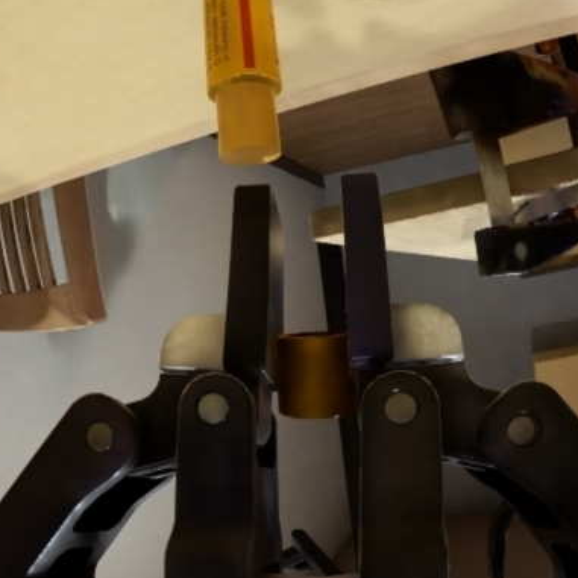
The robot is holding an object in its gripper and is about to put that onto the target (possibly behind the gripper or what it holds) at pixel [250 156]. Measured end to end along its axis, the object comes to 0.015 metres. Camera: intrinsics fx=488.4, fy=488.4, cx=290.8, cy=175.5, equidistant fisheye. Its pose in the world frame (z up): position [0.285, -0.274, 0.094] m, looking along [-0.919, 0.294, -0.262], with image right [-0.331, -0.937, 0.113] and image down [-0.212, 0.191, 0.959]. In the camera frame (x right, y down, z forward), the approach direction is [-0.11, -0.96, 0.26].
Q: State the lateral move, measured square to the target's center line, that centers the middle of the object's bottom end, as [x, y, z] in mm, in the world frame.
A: [10.3, 5.2, 0.0]
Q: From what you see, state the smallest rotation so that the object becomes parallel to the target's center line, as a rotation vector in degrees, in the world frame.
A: [4, -1, 0]
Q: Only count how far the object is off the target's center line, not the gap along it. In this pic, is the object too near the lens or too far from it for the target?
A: Too far
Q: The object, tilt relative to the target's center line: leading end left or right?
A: right
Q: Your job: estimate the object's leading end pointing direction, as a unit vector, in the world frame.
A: [-0.02, -0.07, -1.00]
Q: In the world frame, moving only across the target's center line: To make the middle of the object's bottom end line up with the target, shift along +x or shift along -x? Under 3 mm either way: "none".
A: +x
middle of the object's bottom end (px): [314, 333]
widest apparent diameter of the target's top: 62 px
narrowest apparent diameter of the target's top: 19 px
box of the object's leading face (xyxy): [275, 330, 354, 337]
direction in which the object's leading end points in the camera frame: [-0.04, -0.97, 0.26]
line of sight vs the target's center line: 72°
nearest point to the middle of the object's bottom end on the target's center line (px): [269, 341]
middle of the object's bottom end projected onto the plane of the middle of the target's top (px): [294, 163]
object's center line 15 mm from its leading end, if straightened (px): [323, 408]
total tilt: 4°
